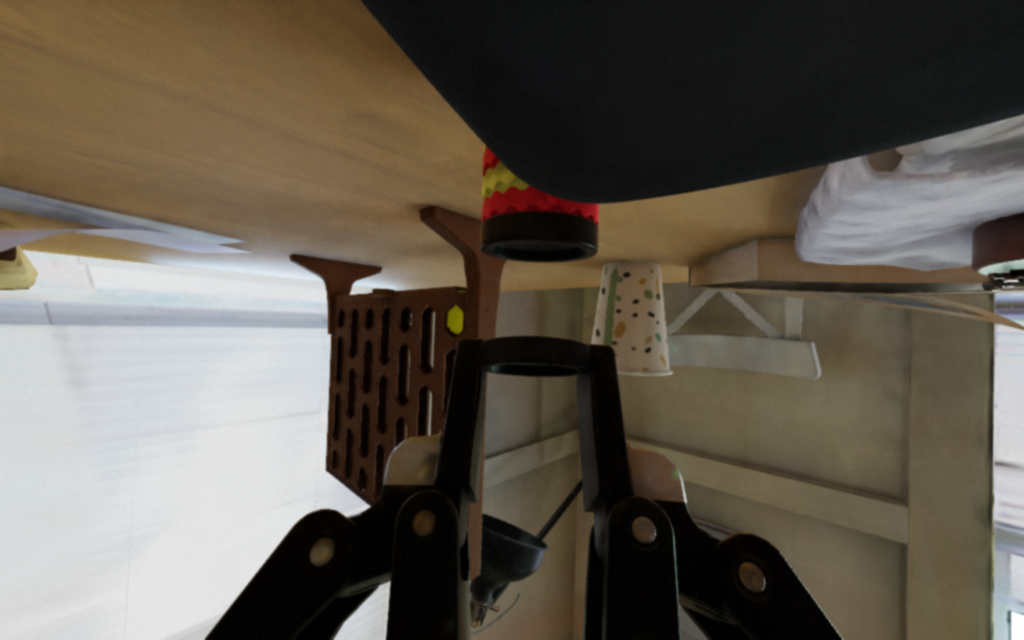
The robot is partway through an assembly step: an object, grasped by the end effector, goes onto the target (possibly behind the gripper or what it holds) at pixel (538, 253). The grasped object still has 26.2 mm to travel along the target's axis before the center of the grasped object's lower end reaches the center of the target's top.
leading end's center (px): (534, 347)
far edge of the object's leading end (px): (533, 356)
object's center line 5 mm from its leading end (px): (533, 365)
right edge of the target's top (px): (597, 254)
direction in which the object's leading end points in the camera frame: [0.04, -0.97, 0.25]
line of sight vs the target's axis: 79°
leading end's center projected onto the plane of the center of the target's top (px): (537, 254)
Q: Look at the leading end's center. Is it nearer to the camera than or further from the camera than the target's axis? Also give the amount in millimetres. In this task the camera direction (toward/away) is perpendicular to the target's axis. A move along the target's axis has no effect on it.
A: 1.5 mm further
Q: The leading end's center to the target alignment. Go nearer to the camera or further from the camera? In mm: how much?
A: 1.5 mm nearer
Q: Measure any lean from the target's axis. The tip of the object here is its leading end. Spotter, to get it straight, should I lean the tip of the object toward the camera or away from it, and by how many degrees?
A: Toward the camera, 14°
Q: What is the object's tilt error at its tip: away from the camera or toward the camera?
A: The tip is off by 14° away from the camera.
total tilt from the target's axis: 14°
